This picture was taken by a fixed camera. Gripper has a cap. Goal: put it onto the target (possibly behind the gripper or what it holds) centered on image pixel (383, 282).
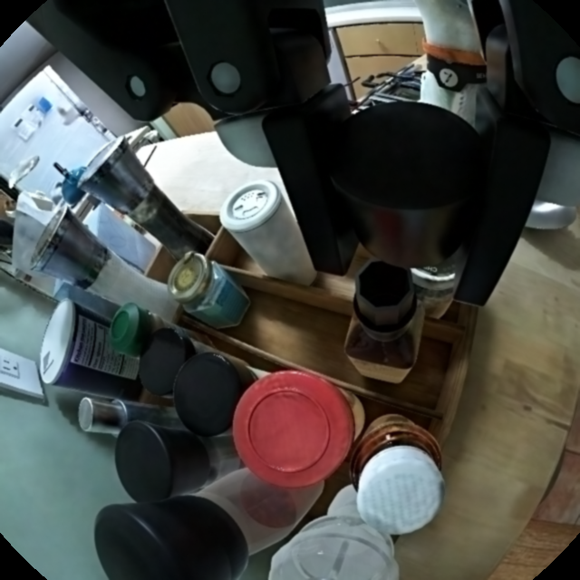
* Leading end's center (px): (409, 213)
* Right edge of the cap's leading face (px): (467, 214)
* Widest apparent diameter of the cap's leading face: 116 px
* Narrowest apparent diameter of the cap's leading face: 97 px
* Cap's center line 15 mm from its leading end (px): (407, 163)
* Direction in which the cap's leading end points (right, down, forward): [0.39, 0.33, 0.86]
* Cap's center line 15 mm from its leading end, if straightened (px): (409, 158)
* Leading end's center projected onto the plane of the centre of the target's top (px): (404, 286)
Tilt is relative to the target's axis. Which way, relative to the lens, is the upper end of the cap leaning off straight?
Toward the lens
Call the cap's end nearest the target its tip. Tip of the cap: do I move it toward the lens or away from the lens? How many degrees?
Toward the lens, 5.4°
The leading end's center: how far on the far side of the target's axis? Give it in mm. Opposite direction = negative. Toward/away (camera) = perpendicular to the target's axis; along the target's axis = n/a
-1.3
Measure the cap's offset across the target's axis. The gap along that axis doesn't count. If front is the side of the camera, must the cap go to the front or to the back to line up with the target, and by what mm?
To the back, 1.3 mm.
